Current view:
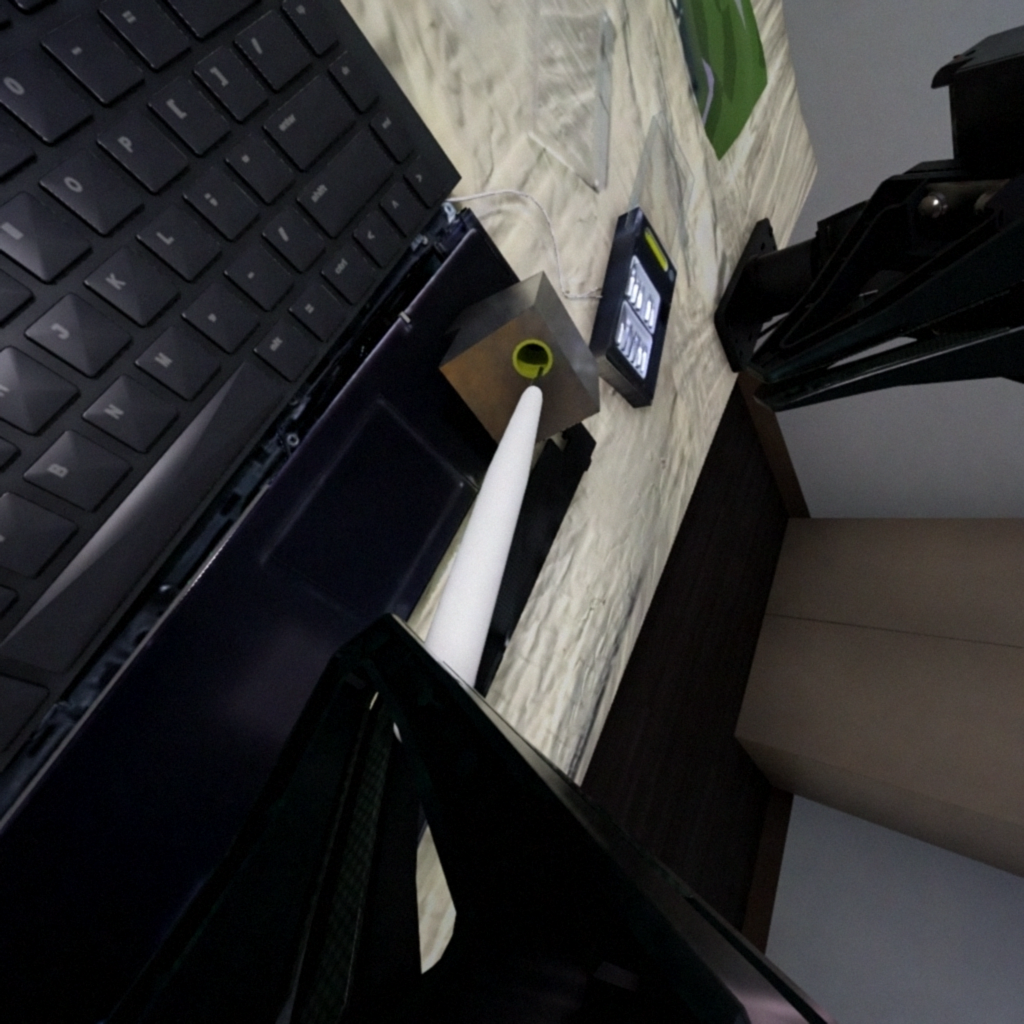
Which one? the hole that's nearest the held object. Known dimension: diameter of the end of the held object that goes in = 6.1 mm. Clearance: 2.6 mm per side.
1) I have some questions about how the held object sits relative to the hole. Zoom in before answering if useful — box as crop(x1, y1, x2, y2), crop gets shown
crop(500, 320, 600, 420)
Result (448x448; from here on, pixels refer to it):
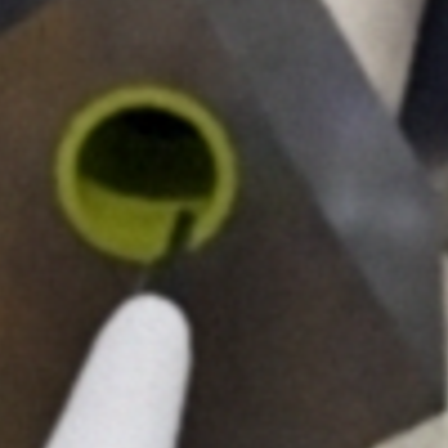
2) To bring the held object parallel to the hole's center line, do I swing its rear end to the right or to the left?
Right
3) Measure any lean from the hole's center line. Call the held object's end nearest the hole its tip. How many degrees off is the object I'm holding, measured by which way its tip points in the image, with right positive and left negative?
3°
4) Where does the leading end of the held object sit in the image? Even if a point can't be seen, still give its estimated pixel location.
(189, 208)
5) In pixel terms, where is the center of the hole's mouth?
(145, 176)
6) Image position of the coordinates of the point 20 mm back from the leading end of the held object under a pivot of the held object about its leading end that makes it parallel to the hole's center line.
(167, 326)
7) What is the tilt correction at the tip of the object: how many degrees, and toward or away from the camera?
3° away from the camera
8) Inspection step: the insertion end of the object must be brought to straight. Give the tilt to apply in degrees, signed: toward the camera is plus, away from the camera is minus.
-3°
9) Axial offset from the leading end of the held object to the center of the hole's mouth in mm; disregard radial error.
3 mm
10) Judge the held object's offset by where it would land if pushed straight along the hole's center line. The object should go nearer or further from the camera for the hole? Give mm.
Nearer, 1 mm.
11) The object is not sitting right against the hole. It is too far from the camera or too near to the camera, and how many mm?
Too far from the camera, by 1 mm.
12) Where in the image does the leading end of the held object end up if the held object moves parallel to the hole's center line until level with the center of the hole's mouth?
(191, 194)
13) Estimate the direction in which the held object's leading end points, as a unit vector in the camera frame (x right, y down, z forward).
[0.19, -0.66, 0.72]
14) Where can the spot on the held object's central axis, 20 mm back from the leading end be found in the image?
(148, 335)
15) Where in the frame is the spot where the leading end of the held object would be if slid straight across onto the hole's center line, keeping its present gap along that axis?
(142, 190)
